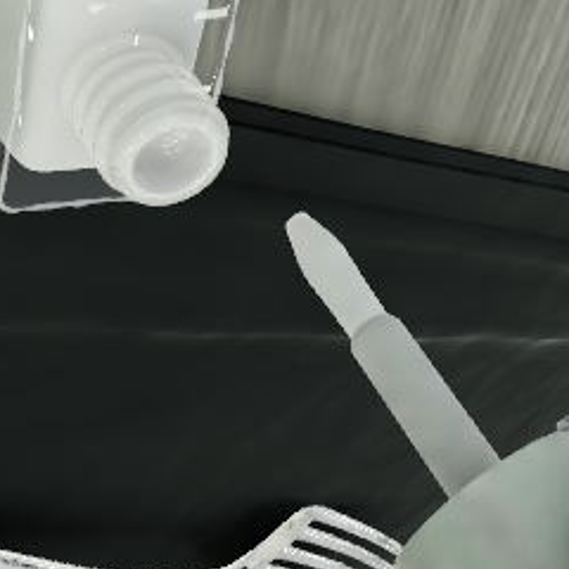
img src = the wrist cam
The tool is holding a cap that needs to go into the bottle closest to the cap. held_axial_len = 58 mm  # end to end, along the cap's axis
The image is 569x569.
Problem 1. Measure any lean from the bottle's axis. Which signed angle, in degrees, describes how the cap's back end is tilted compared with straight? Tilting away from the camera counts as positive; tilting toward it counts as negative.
+6°
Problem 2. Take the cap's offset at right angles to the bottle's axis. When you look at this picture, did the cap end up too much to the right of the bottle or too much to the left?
right
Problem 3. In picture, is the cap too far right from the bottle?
Yes
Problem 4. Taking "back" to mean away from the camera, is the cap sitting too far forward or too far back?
too far forward
